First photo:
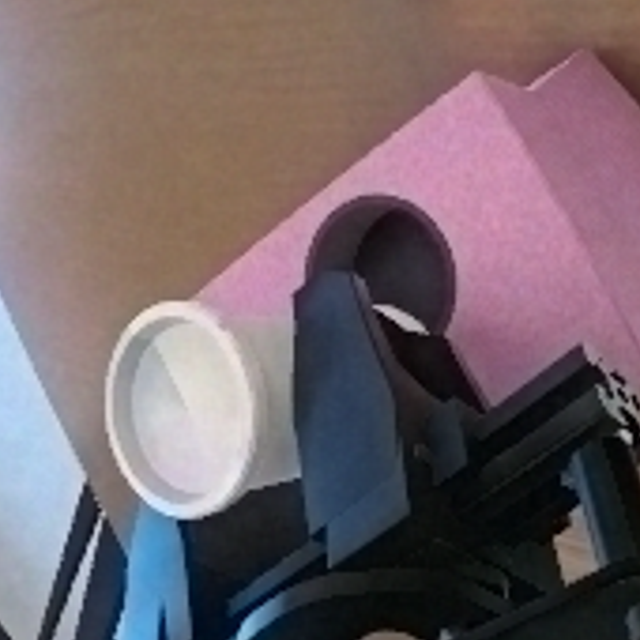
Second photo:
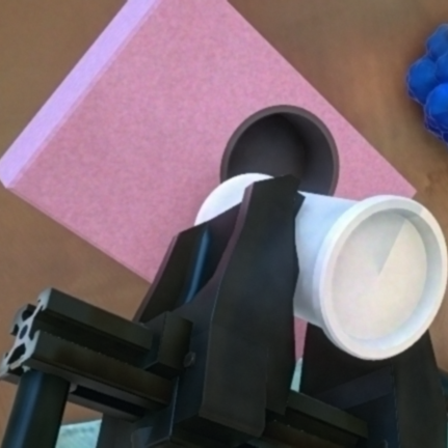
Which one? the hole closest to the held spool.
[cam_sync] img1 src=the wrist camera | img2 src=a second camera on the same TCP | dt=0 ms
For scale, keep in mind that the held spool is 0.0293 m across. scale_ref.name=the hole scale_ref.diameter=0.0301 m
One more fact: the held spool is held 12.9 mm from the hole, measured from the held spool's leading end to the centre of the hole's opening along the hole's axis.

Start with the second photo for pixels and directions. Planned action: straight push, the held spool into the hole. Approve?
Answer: No. Swing the held spool's tail end 6° toward the bottom of the picture and 3° to the near side, pivoting on its leading end. Move the held spool 17 mm toward the top of the picture and 8 mm to the far side. Then guide it straight in.
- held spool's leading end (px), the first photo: (375, 388)
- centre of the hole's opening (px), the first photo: (376, 282)
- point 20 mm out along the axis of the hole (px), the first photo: (317, 289)
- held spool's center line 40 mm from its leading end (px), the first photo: (221, 405)
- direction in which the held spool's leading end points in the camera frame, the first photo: [0.58, -0.08, 0.81]
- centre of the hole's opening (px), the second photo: (282, 172)
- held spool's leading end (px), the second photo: (250, 236)
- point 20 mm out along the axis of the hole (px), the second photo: (321, 185)
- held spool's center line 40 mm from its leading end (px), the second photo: (356, 269)
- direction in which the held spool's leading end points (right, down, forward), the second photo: [-0.57, -0.14, 0.81]
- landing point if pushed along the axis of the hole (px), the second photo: (228, 224)
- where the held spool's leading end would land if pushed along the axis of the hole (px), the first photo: (410, 376)
